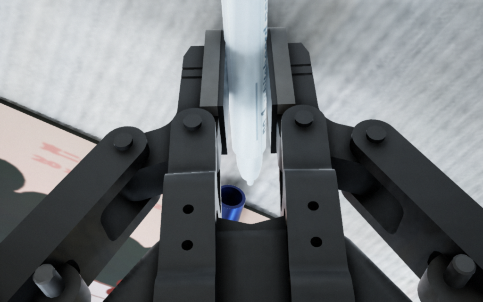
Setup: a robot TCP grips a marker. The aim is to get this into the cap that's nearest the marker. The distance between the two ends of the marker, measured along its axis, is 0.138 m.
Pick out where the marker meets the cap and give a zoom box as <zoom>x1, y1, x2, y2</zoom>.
<zoom>160, 110, 300, 250</zoom>
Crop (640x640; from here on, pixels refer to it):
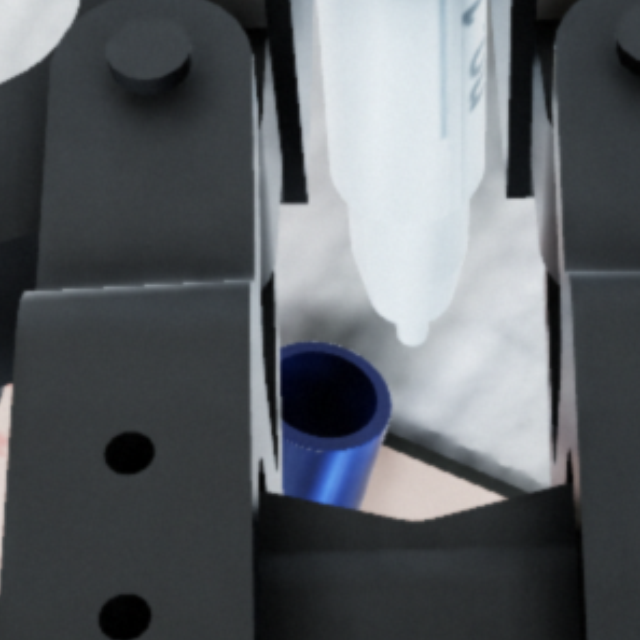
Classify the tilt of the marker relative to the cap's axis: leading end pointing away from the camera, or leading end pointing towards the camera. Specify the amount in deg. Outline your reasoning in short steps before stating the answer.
Leading end at (412, 333)
30 mm back along its center line: (406, 138)
If it were straight, that would be at (482, 108)
The difference has a component of 41.1 px towards the camera
At about 7.4 px/mm, that's 41.1 / 7.4 = 5.6 mm
Its back end leans asin(5.6 / 30) = 11° that way, so its leading end points away from the camera
=> away, 11°
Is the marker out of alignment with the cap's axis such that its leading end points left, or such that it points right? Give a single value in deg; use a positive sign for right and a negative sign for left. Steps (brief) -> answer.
Leading end at (412, 333)
30 mm back along its center line: (406, 138)
If it were straight, that would be at (482, 108)
The difference has a component of 64.9 px left
At about 11.37 px/mm, that's 64.9 / 11.37 = 5.7 mm
Its back end leans asin(5.7 / 30) = 11° that way, so its leading end points right
=> 11
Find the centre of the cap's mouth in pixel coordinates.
(322, 393)
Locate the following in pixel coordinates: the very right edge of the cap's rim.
(376, 410)
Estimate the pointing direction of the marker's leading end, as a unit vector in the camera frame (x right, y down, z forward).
[0.03, 0.62, 0.79]
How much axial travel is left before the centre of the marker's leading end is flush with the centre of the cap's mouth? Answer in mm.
14.5 mm
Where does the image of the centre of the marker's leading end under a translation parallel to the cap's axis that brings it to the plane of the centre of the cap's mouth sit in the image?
(382, 428)
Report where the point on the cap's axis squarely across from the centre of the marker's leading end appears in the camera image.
(348, 298)
